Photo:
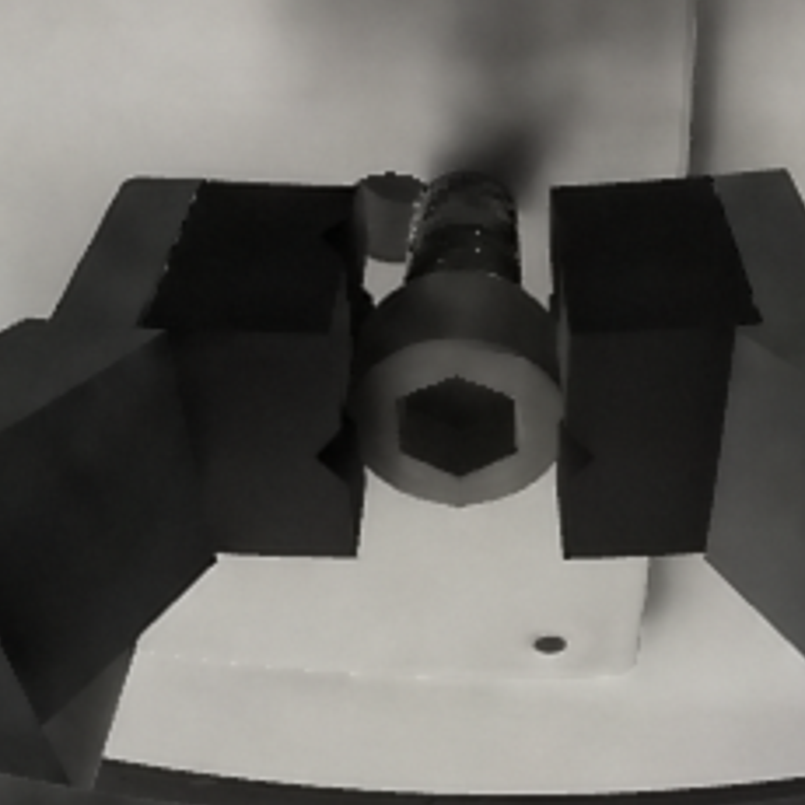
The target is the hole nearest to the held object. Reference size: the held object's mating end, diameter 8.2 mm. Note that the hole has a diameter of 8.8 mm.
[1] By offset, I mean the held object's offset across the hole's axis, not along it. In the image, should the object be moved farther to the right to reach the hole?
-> No
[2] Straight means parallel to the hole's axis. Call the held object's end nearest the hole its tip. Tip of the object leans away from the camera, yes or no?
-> Yes
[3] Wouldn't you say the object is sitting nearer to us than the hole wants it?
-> Yes
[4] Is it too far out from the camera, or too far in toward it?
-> Too far in toward the camera, 2.1 mm.
